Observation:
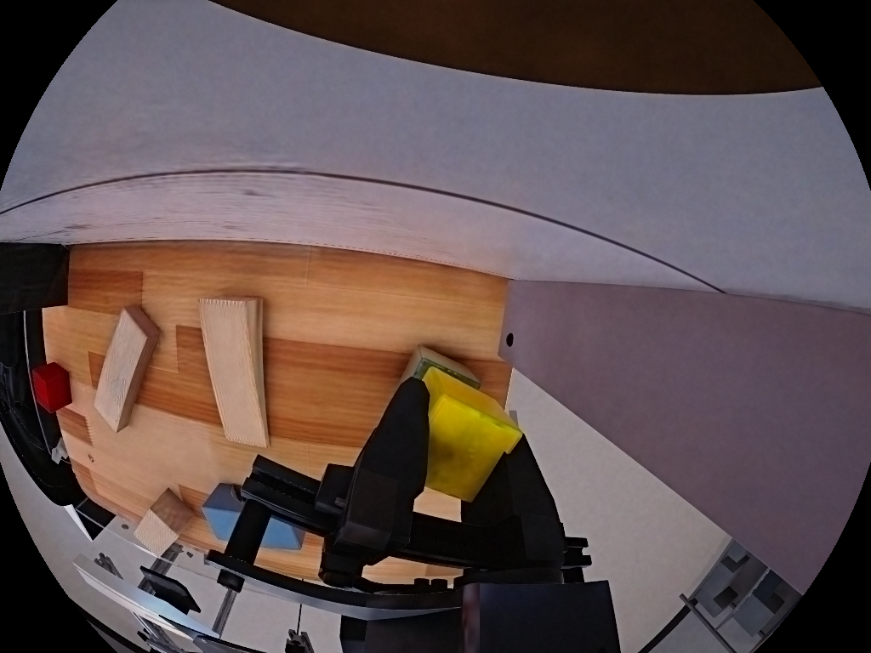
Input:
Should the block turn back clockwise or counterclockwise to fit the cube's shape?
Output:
counterclockwise
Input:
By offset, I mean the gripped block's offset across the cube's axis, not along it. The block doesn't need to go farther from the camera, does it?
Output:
Yes, it does.
